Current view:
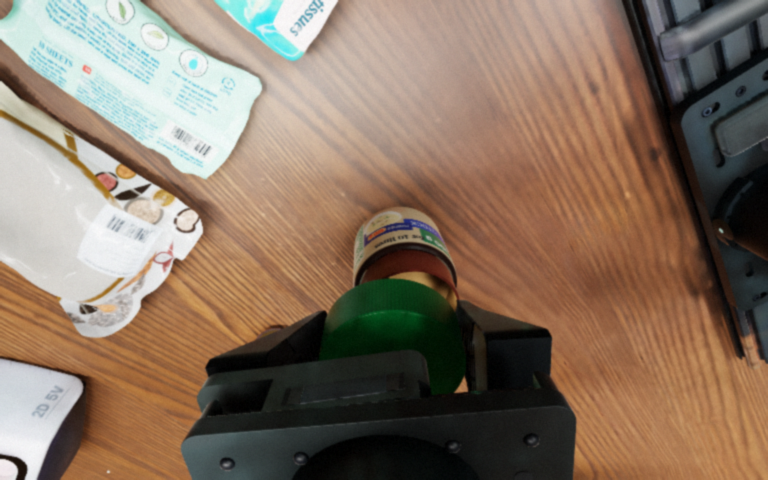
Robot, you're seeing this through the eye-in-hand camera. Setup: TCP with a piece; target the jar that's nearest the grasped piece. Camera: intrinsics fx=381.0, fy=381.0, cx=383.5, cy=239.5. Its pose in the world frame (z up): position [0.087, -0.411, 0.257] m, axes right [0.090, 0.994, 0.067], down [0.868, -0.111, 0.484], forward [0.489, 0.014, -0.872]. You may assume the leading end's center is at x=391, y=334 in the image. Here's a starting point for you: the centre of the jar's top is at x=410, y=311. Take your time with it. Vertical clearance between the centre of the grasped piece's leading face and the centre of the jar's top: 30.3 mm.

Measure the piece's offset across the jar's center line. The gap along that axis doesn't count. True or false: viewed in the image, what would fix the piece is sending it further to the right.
True
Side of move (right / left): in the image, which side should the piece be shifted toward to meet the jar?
Right
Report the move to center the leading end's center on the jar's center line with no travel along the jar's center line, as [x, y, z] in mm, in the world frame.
[12.2, 13.0, 0.0]
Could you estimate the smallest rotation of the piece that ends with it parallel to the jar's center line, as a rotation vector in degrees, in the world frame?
[-4, 1, 0]
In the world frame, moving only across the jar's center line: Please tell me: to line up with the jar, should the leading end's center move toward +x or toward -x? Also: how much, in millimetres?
+x, 12.2 mm
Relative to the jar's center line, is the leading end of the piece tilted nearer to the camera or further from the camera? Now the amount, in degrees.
further, 1.1 degrees
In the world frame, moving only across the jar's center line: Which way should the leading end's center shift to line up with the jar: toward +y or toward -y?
+y
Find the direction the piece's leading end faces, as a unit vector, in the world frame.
[0.02, 0.07, -1.00]
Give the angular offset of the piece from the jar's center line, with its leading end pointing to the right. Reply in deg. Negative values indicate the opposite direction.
3.7
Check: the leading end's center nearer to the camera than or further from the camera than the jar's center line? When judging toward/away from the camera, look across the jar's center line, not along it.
nearer
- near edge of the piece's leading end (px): x=381, y=278
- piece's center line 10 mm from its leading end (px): x=391, y=348
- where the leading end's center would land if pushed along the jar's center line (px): x=387, y=297
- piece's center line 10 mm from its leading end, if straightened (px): x=393, y=348
